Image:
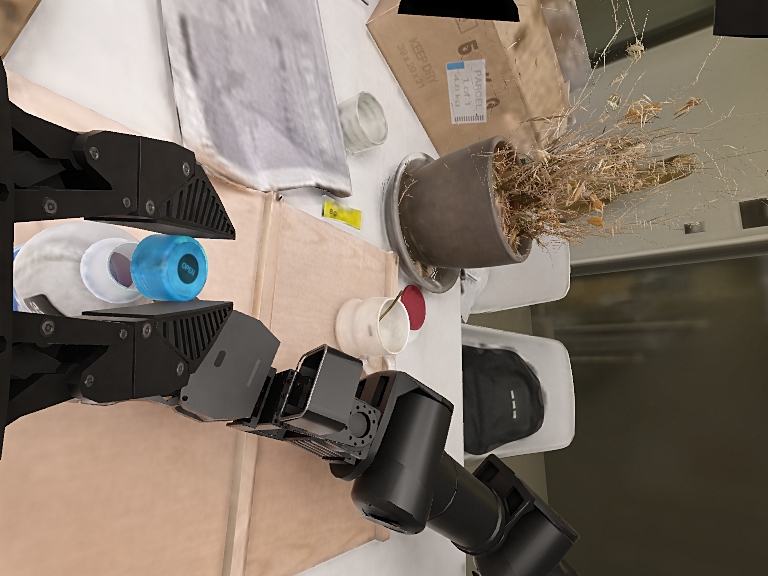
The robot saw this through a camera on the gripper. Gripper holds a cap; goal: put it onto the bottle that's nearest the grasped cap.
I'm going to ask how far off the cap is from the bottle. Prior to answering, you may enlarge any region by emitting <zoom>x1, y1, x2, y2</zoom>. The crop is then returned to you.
<zoom>80, 220, 230, 370</zoom>
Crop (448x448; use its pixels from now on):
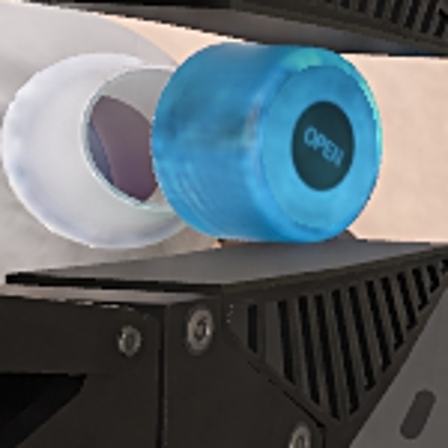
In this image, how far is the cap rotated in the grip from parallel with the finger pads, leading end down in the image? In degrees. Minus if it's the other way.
-1
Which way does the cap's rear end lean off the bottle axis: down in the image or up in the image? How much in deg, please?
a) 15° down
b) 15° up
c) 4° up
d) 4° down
a
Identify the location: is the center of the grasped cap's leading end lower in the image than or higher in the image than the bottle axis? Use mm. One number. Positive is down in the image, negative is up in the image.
3.1
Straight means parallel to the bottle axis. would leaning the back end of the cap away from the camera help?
no
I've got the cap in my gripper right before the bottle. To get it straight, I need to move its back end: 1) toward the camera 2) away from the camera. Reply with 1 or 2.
1
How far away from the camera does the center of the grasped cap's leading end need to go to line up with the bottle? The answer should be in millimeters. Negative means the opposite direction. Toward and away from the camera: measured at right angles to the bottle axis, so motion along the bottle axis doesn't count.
-2.4
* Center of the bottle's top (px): (161, 138)
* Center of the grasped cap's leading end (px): (231, 140)
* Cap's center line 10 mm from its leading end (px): (285, 143)
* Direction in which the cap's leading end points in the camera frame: [-0.97, -0.06, 0.24]
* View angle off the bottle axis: 25°
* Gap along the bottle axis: 15.9 mm
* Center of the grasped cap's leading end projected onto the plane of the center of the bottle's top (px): (182, 153)
